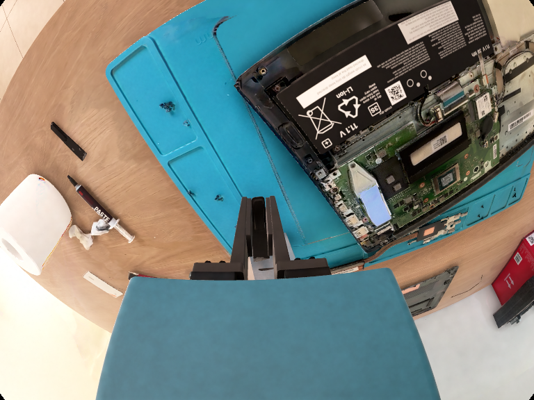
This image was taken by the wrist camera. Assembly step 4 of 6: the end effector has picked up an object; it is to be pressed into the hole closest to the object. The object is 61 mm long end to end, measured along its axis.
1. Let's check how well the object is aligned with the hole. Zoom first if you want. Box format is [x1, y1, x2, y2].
[210, 190, 310, 290]
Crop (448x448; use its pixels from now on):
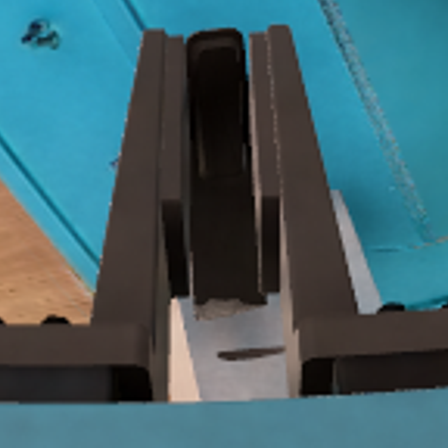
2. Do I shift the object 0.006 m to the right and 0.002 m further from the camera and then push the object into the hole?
Not yet. Tilt the object's tail end 13 degrees to the right and 17 degrees nearer to the camera, pivoting on its leading end. Then make that move, and slide it straight in.
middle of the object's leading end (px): (230, 316)
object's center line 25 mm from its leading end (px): (225, 209)
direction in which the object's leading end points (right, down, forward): [0.03, 0.94, 0.35]
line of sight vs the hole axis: 35 degrees
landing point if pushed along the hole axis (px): (222, 353)
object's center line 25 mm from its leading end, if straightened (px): (248, 238)
